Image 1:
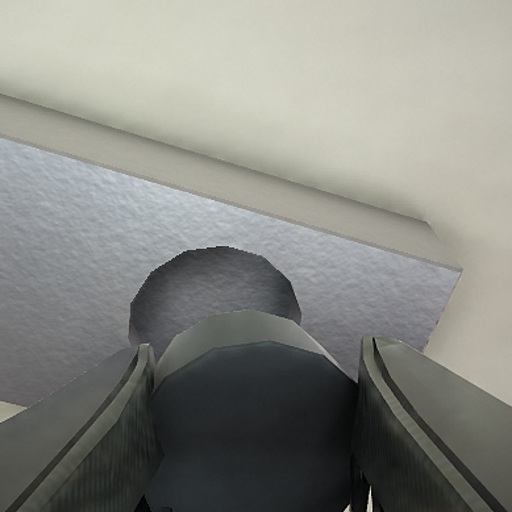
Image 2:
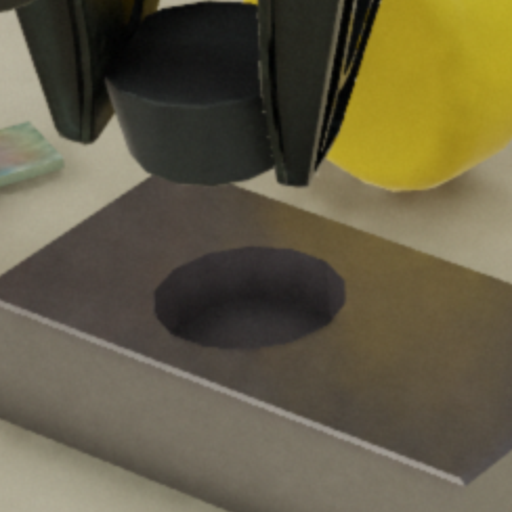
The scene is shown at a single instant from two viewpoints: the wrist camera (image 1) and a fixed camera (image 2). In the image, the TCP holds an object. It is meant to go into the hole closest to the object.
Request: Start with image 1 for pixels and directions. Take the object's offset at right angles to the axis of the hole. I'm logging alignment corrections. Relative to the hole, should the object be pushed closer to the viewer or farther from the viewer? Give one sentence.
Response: It should be pushed farther from the viewer.
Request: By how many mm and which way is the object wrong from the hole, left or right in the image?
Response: 1.5 mm right
